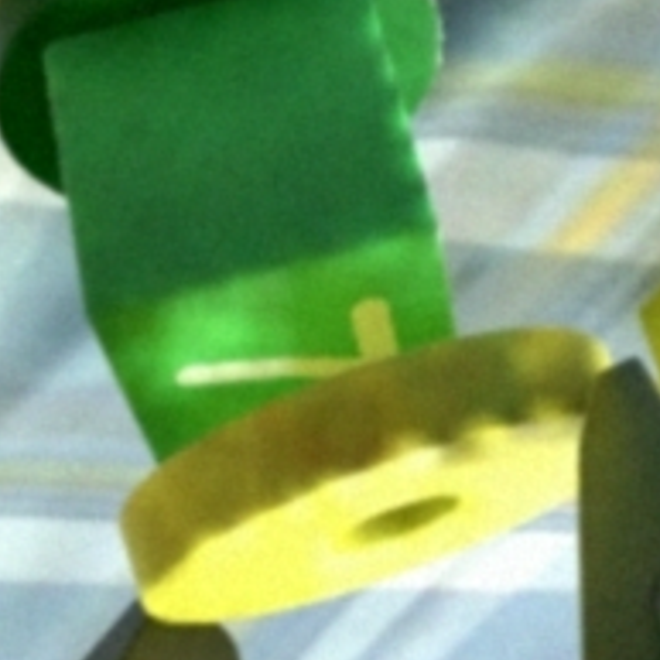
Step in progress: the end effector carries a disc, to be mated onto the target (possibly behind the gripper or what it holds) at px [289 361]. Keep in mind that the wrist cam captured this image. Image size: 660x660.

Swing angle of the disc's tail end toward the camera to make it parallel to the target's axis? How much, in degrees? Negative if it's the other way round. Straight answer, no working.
12.3

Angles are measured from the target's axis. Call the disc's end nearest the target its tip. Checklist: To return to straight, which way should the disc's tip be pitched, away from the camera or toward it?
The tip should be pitched 12.3° away from the camera.

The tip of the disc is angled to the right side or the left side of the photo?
It is angled to the left side.

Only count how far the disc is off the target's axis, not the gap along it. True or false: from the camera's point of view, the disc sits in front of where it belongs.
False

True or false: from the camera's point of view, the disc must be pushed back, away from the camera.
False

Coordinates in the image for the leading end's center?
(361,439)

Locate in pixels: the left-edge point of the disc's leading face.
(118,527)

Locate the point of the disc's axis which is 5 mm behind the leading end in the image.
(382,494)

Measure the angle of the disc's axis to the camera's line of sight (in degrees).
75.7 deg

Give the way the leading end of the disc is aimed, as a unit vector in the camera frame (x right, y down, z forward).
[-0.32, -0.86, 0.41]

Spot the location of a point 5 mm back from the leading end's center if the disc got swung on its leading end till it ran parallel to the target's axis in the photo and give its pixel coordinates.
(374,491)

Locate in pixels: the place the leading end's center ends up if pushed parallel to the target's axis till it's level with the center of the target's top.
(341,358)
